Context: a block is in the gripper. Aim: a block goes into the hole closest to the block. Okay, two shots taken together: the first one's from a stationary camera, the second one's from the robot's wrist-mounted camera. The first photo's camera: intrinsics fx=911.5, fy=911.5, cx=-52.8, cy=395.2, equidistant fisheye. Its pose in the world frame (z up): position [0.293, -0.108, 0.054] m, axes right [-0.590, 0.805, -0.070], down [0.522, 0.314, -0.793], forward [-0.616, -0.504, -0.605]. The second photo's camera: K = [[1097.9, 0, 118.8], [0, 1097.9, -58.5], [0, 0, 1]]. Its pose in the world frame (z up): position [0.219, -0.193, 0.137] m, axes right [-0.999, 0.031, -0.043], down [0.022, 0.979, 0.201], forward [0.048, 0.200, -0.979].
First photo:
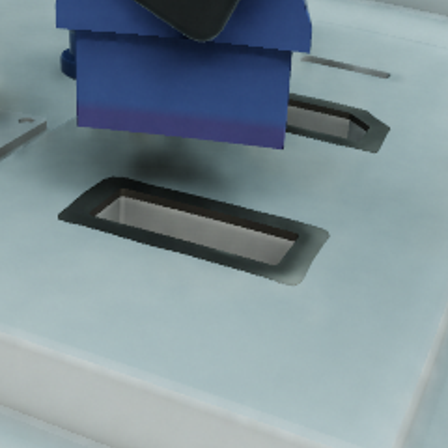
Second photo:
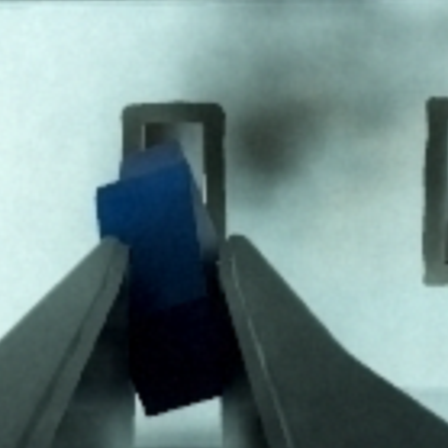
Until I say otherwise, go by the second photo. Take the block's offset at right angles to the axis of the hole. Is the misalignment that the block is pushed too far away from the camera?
No

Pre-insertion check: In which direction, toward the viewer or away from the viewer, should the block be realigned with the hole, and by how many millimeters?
Away from the viewer, 2 mm

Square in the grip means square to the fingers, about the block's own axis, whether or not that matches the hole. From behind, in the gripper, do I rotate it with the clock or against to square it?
with

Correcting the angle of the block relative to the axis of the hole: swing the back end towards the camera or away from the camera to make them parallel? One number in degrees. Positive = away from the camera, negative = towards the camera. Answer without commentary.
-1

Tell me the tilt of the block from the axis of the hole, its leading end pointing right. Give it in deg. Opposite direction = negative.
1

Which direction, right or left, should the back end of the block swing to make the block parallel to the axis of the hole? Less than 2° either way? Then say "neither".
neither

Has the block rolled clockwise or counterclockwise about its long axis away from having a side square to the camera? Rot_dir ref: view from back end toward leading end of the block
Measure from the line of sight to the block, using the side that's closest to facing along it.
counterclockwise

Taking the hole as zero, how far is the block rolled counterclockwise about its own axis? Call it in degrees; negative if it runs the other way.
19

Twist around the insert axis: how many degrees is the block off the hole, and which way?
19°, counterclockwise
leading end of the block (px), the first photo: [182, 124]
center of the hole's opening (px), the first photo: [193, 223]
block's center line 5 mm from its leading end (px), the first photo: [185, 73]
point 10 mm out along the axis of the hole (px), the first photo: [199, 125]
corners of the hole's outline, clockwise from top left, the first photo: [85, 214], [120, 187], [301, 234], [276, 267]
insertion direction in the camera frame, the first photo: [0.07, 0.79, 0.61]
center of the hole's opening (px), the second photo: [174, 199]
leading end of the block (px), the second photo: [178, 220]
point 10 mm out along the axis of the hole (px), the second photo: [174, 238]
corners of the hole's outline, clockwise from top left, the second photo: [140, 123], [204, 122], [206, 274], [145, 274]
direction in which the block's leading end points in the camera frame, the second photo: [0.06, -0.22, 0.97]
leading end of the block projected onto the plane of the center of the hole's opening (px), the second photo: [177, 184]
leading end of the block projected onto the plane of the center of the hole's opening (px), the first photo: [177, 216]

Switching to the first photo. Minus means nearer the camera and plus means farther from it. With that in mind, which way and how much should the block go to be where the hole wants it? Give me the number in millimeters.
-1 mm

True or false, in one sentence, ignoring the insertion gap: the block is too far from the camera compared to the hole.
True, it is too far from the camera.
